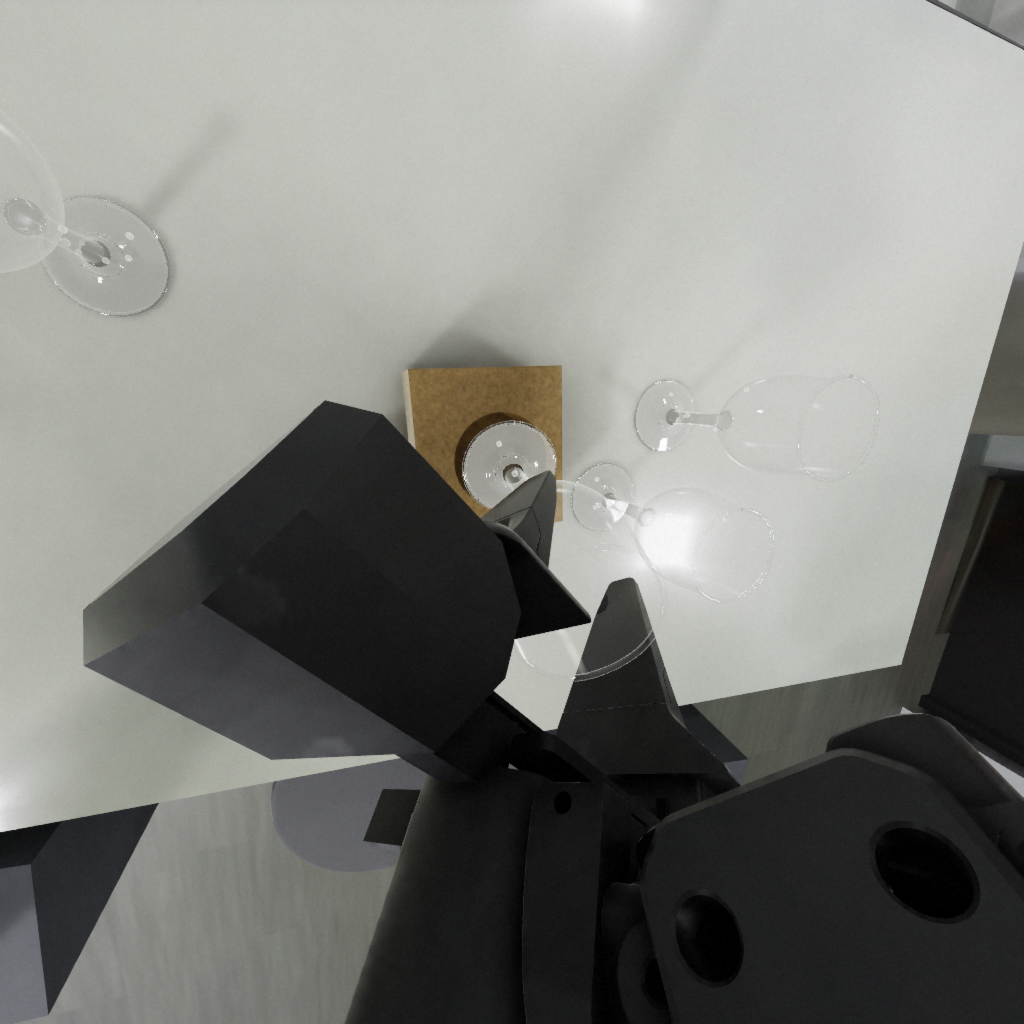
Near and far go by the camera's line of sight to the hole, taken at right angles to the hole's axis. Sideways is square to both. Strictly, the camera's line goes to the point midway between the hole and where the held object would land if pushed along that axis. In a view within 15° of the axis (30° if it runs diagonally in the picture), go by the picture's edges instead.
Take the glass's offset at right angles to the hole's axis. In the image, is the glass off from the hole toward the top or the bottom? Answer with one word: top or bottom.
bottom
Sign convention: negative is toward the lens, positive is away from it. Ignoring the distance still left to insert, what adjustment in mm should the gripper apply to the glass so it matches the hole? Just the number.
-3.2
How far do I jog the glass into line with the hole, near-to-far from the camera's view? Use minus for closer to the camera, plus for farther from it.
-3.2 mm
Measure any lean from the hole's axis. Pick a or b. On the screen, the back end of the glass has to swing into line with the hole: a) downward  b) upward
b
